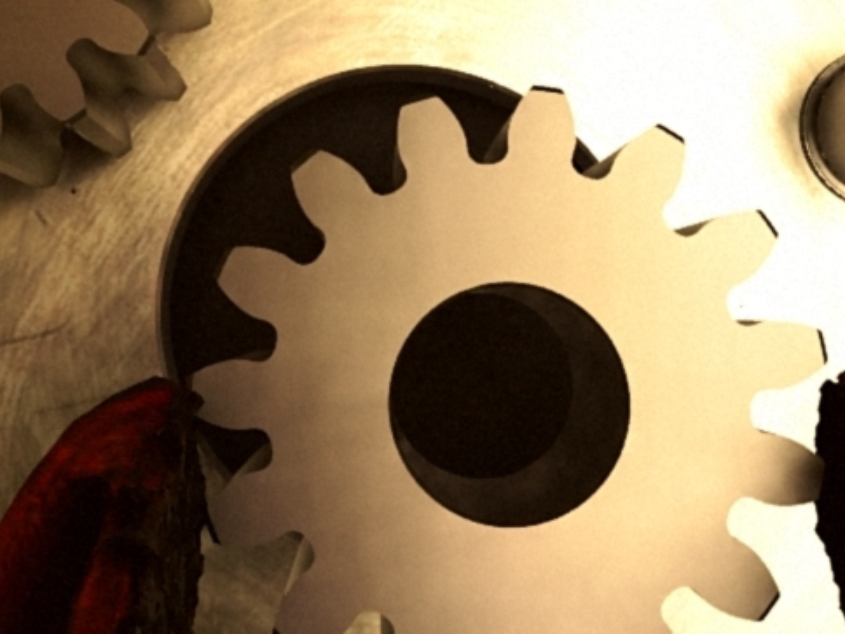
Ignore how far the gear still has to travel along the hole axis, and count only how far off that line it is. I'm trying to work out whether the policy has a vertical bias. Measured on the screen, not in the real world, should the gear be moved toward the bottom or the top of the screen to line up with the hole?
Top
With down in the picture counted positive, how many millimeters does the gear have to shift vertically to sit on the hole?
-7 mm
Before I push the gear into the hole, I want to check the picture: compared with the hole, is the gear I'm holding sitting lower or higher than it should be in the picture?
lower
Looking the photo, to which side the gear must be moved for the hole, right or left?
Left
